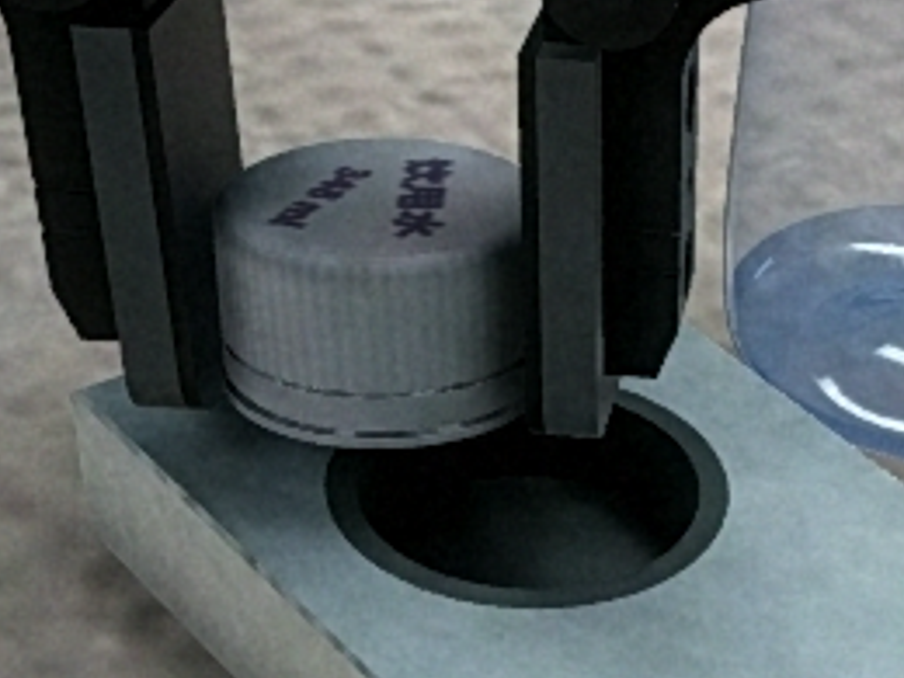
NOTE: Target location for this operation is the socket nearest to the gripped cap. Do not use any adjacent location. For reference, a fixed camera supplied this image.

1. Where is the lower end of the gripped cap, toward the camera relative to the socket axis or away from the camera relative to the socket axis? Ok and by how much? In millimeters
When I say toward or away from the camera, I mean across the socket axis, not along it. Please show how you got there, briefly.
Bottom at (391, 372), socket at (530, 483)
Gap along the axis ≈ 7.8 mm
Pushed straight in, it lands at (393, 439)
Its miss has a component of 43.1 px away from the camera
Scale that way ≈ 5.95 px/mm
Offset = 43.1 / 5.95 = 7.2 mm
Answer: Away, 7.2 mm
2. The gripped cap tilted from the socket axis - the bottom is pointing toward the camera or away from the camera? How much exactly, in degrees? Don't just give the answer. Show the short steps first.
If it were straight, the gripped cap would be seen about 56° from end-on
It's seen about 64° from end-on
Its upper end leans 64 - 56 = 8° away from the camera, so its bottom points toward the camera
Answer: Toward, 8°
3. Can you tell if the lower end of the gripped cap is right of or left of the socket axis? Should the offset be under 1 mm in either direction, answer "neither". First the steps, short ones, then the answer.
Bottom at (391, 372), socket at (530, 483)
Gap along the axis ≈ 7.8 mm
Pushed straight in, it lands at (393, 439)
Its miss has a component of 135.9 px left
Scale that way ≈ 10.36 px/mm
Offset = 135.9 / 10.36 = 13.1 mm
Answer: Left
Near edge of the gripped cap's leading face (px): (387, 450)
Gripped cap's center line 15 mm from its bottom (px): (379, 227)
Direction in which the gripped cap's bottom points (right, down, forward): [-0.06, 0.81, 0.58]
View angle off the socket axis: 54°
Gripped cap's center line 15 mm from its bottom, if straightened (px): (386, 236)
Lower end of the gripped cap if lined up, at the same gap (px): (530, 417)
